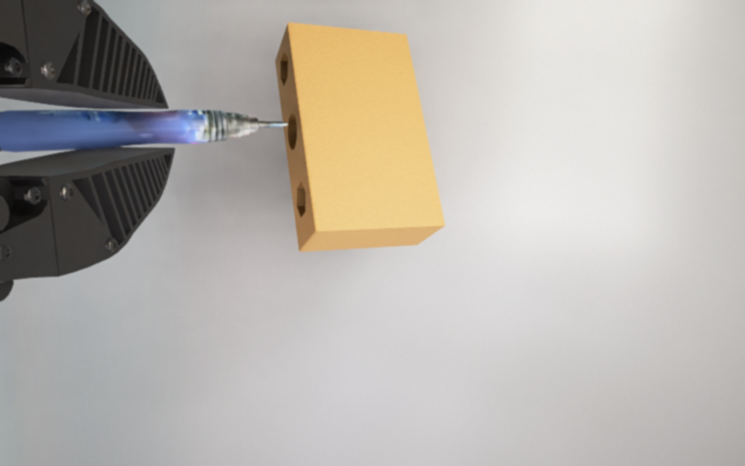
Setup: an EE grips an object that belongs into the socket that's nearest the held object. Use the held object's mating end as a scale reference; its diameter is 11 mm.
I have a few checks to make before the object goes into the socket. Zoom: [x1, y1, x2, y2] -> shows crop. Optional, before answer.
[160, 50, 320, 210]
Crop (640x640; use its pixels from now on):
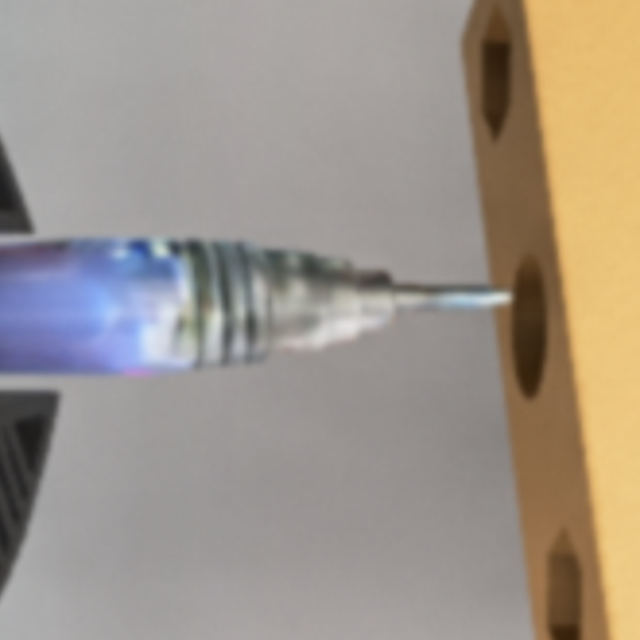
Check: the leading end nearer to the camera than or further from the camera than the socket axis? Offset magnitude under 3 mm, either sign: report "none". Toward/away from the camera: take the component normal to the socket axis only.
nearer
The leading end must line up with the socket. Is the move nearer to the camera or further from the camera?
further
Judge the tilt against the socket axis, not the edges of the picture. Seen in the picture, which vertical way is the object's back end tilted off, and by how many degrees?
Down, 3°
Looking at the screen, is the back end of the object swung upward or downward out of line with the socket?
downward
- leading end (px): (511,296)
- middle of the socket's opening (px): (528,326)
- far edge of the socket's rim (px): (511,325)
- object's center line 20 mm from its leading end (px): (285,302)
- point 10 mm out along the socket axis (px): (421,324)
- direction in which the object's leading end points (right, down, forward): [0.91, -0.11, 0.41]
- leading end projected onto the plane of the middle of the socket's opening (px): (548,297)
